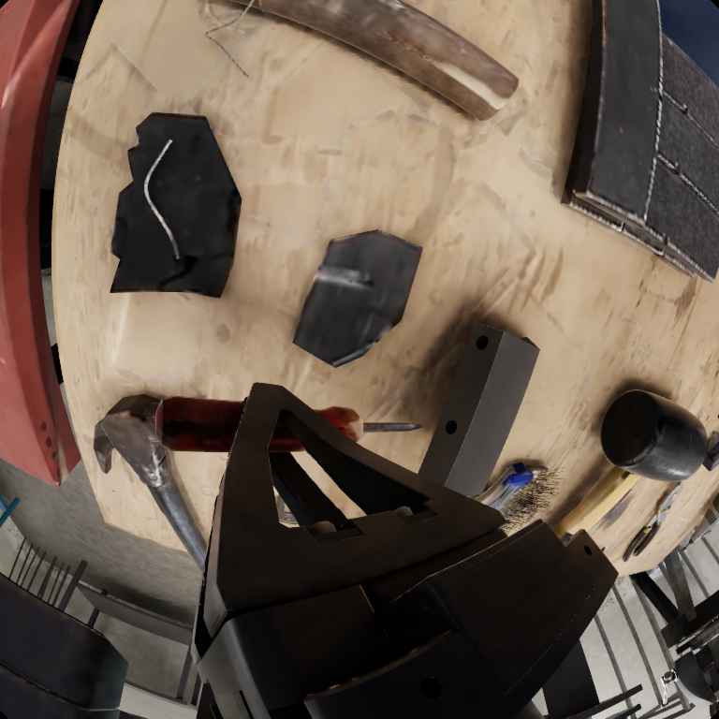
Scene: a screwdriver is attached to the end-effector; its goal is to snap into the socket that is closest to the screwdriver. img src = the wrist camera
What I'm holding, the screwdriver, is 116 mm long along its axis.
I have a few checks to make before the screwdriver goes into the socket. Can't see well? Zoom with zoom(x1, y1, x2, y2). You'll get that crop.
zoom(350, 380, 470, 500)
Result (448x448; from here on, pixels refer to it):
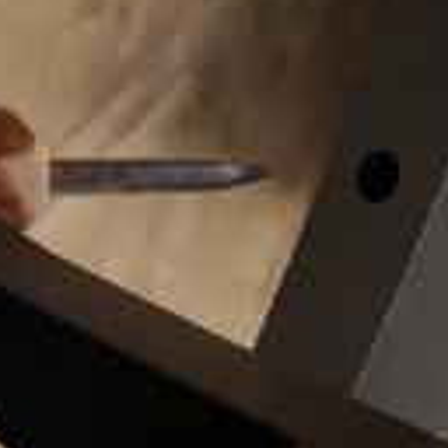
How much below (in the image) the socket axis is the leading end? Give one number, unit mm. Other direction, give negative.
0.8
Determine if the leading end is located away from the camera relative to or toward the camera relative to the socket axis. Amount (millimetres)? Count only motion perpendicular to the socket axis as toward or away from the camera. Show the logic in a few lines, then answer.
Leading end at (266, 172), socket at (377, 176)
Gap along the axis ≈ 13.8 mm
Pushed straight in, it lands at (335, 179)
Its miss has a component of 41.4 px away from the camera
Scale that way ≈ 5.66 px/mm
Offset = 41.4 / 5.66 = 7.3 mm
=> Away, 7.3 mm
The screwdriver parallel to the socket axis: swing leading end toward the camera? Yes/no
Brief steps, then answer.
If it were straight, the screwdriver would be seen about 44° from end-on
It's seen about 42° from end-on
Its rear end leans 44 - 42 = 2° toward the camera, so its leading end points away from the camera
=> Yes
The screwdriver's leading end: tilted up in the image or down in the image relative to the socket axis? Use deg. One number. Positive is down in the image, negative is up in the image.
-5
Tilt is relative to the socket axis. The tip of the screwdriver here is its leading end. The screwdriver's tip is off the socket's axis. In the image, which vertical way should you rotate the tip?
Down
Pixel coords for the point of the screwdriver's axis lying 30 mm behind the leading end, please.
(88, 177)
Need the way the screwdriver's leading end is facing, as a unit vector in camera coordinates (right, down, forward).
[0.79, 0.11, 0.60]
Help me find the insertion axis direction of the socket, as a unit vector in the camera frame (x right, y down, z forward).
[0.81, 0.19, 0.56]
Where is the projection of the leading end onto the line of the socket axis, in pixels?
(308, 170)
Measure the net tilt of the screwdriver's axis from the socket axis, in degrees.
5°
